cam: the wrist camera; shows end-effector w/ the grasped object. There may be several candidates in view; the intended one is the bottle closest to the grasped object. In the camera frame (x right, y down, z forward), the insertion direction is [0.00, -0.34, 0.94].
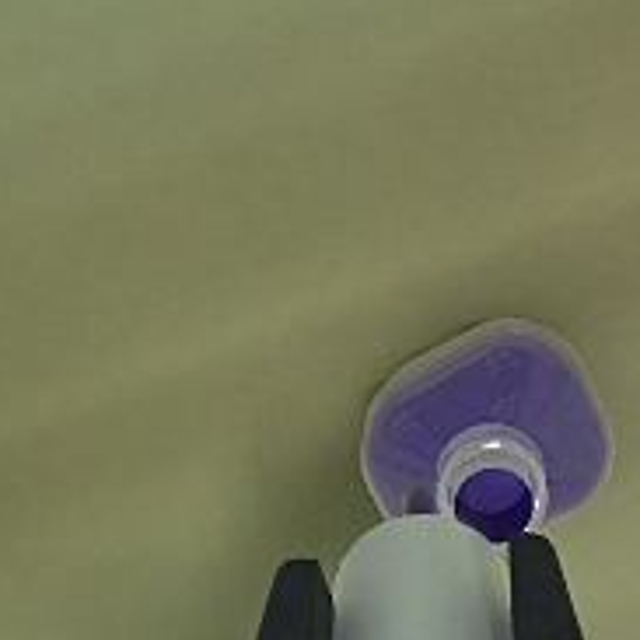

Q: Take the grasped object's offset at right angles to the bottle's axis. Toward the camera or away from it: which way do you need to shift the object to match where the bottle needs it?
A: Away
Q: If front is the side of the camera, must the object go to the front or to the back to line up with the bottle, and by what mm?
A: To the back, 2.6 mm.
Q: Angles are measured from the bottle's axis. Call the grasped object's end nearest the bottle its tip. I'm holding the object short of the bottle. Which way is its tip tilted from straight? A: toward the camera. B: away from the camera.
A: A
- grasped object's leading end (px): (420, 495)
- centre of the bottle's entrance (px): (494, 506)
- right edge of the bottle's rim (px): (532, 504)
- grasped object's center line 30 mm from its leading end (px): (422, 605)
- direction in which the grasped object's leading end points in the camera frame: [-0.01, -0.41, 0.91]
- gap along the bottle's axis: 0.26 cm
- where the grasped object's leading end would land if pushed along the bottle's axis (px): (420, 489)
